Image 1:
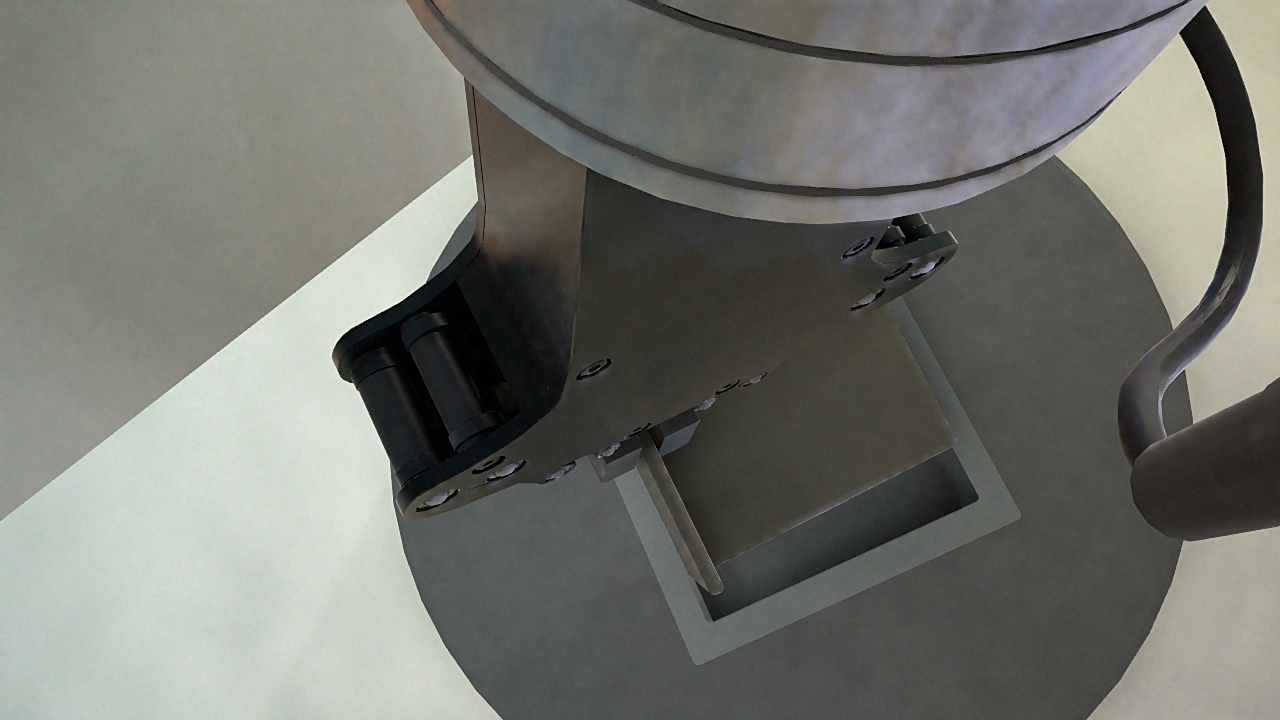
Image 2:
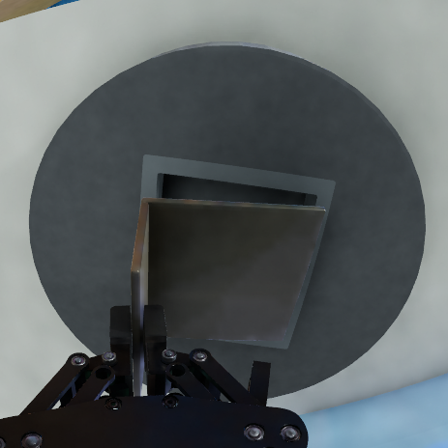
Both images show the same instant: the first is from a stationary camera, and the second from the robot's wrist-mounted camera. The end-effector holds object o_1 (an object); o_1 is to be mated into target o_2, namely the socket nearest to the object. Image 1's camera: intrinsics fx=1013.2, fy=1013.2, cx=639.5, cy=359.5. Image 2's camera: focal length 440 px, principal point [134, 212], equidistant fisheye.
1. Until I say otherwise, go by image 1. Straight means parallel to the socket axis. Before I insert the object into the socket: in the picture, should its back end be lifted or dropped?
Lifted
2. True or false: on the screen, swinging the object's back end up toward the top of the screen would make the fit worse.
False
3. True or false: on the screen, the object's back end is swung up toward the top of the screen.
False
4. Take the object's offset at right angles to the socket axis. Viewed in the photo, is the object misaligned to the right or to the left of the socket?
Left
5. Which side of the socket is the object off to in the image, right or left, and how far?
Left, 5 mm
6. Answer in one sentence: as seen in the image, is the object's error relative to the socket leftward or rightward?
Its error is leftward.
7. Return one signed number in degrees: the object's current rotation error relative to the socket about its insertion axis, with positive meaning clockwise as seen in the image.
-2.1
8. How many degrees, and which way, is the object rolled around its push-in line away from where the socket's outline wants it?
2.1° counterclockwise.
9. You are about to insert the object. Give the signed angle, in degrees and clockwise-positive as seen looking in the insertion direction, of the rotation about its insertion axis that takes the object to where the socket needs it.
+2.1°
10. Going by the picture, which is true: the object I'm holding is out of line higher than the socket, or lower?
higher
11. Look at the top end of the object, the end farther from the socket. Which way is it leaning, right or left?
Right
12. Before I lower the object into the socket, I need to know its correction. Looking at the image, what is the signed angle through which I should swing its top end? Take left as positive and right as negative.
10.6°
